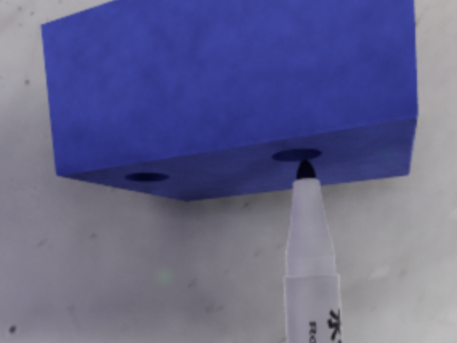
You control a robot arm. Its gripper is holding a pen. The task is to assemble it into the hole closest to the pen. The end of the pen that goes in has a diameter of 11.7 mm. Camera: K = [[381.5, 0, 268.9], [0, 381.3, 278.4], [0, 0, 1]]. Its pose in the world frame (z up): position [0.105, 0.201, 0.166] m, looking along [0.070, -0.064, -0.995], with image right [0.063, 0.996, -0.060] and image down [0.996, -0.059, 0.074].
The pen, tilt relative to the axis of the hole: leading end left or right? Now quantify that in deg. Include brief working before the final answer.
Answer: Leading end at (305, 159)
30 mm back along its center line: (311, 288)
If it were straight, that would be at (312, 287)
The difference has a component of 0.7 px left
At about 4.27 px/mm, that's 0.7 / 4.27 = 0.2 mm
Its back end leans asin(0.2 / 30) = 0° that way
Answer: 0°

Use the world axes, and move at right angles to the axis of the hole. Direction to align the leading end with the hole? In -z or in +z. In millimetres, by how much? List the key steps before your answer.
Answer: Move right ≈ -2.0 mm, along [0.00, 1.00, 0.04]
Move away from the camera ≈ 9.0 mm, along [0.00, 0.04, -1.00]
z: -2.0 × 0.04 + 9.0 × -1.0 = -9.1 mm
Answer: -z, 9.1 mm

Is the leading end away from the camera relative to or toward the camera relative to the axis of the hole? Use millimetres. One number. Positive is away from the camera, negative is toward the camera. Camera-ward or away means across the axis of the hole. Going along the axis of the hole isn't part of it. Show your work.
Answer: Leading end at (305, 159), hole at (296, 155)
Gap along the axis ≈ 3.2 mm
Pushed straight in, it lands at (304, 145)
Its miss has a component of 9.6 px toward the camera
Scale that way ≈ 1.06 px/mm
Offset = 9.6 / 1.06 = 9.1 mm
Answer: -9.1

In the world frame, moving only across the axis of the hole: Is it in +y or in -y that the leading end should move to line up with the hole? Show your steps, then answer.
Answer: Move right ≈ -2.0 mm, along [0.00, 1.00, 0.04]
Move away from the camera ≈ 9.0 mm, along [0.00, 0.04, -1.00]
y: -2.0 × 1.0 + 9.0 × 0.04 = -1.6 mm
Answer: -y

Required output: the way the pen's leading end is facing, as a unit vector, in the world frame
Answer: [-1.00, 0.01, -0.03]

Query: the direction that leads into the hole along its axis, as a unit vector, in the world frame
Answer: [-1.00, 0.00, 0.00]

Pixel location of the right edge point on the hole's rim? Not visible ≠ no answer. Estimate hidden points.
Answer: (321, 153)

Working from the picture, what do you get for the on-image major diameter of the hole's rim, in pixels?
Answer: 51 px

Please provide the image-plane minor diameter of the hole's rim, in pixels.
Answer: 12 px

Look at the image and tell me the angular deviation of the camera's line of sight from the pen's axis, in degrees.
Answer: 75°

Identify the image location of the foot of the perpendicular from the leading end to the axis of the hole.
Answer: (297, 168)
